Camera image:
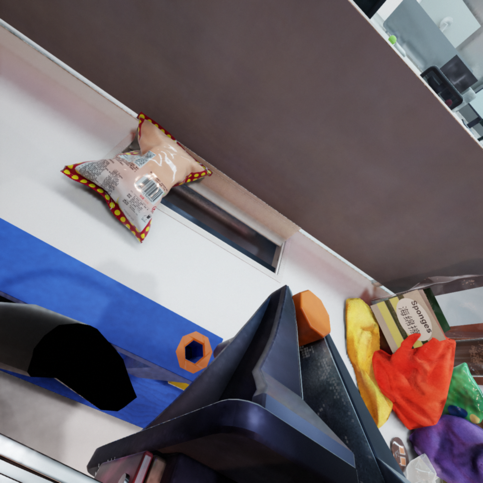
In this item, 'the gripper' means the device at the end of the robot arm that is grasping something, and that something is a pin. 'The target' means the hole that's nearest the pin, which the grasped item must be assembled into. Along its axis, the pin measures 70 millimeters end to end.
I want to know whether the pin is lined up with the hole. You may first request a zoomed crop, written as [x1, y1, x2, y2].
[150, 310, 250, 410]
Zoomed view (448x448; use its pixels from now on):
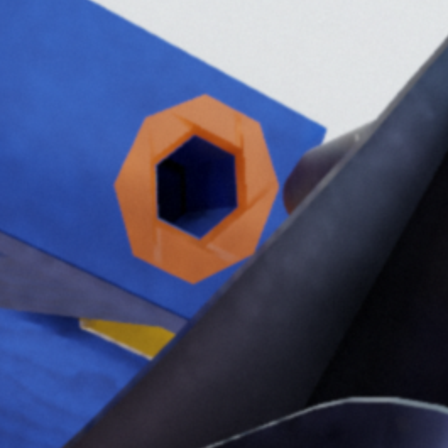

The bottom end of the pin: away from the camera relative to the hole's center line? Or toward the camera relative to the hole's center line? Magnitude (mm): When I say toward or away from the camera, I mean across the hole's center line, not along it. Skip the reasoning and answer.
away, 8.6 mm

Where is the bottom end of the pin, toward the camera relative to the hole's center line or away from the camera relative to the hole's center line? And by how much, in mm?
away, 8.6 mm

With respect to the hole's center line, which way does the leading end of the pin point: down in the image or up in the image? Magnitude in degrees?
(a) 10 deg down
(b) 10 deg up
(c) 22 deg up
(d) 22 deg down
a

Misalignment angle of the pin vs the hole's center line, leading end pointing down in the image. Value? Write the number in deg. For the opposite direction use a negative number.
+10

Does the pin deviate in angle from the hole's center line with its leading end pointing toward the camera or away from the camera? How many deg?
toward, 14 deg

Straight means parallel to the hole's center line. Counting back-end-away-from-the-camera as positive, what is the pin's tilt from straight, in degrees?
14 degrees

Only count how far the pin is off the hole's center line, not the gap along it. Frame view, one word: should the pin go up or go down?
up

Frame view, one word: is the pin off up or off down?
down

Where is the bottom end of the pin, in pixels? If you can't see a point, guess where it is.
(301, 198)

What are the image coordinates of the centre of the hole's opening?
(199, 185)

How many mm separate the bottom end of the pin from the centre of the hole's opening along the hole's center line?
13.9 mm

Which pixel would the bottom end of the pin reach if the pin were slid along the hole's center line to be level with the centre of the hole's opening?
(259, 203)

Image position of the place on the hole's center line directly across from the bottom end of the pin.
(238, 179)
